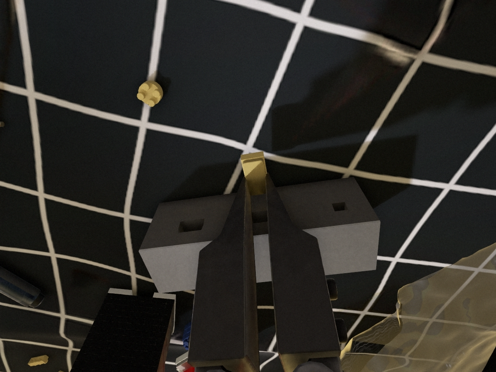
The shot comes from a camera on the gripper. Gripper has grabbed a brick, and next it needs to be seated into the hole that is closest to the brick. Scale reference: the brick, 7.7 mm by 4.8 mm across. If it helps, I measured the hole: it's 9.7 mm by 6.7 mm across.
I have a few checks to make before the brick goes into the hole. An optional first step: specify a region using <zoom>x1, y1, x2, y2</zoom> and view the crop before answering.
<zoom>190, 130, 320, 260</zoom>
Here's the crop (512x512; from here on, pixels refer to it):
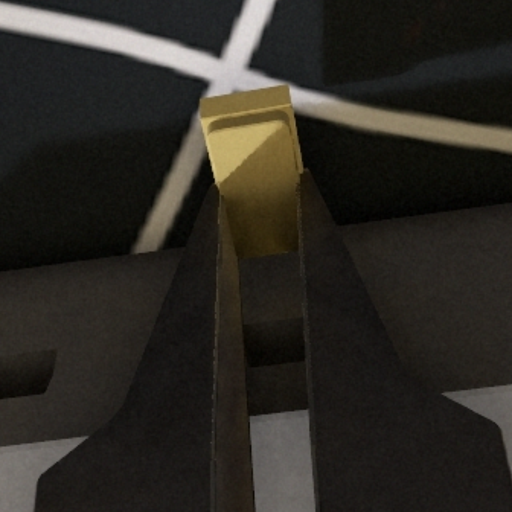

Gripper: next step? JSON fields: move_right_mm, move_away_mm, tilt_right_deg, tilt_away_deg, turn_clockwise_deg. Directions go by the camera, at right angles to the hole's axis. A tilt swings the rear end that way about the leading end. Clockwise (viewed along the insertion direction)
{"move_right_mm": 0.1, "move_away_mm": -3.2, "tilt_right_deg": 2, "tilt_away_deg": 9, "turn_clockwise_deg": 0}

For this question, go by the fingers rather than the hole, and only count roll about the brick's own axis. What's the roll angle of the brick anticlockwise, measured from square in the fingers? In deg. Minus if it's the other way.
+2

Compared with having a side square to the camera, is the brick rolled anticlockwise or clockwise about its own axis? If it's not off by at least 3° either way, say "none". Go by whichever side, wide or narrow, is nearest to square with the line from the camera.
clockwise
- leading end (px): (272, 240)
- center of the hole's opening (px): (290, 340)
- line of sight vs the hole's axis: 52°
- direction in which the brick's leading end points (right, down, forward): [0.18, 0.74, 0.65]
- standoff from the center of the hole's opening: 9.3 mm
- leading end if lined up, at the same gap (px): (277, 259)
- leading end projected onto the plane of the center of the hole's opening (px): (286, 320)
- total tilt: 9°
